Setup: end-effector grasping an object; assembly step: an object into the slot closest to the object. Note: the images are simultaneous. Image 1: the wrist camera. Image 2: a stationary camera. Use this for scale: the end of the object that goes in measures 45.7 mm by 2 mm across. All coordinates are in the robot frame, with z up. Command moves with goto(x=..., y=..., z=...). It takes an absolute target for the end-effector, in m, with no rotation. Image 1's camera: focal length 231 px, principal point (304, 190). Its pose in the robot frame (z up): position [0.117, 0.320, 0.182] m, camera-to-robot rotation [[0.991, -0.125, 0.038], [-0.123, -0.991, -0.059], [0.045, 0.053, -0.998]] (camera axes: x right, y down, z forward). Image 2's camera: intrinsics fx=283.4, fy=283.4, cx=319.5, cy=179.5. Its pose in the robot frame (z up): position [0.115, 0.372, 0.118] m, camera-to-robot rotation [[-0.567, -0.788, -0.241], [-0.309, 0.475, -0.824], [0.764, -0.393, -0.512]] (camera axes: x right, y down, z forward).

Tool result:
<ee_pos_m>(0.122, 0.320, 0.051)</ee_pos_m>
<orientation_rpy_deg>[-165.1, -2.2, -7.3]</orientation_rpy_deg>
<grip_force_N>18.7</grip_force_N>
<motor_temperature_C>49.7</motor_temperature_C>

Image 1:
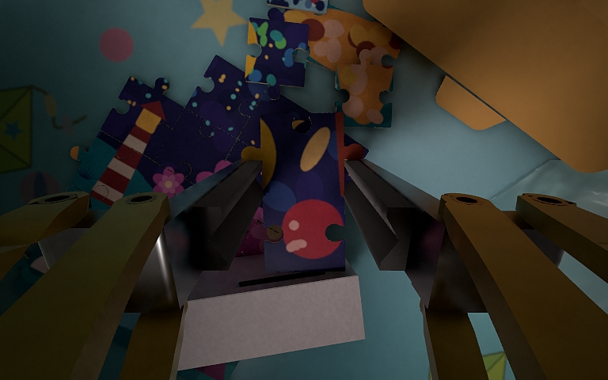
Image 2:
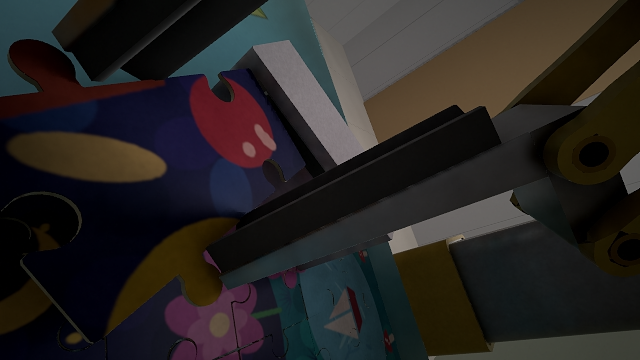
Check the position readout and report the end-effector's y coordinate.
0.320

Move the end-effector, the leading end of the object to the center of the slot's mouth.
goto(x=0.108, y=0.318, z=0.050)
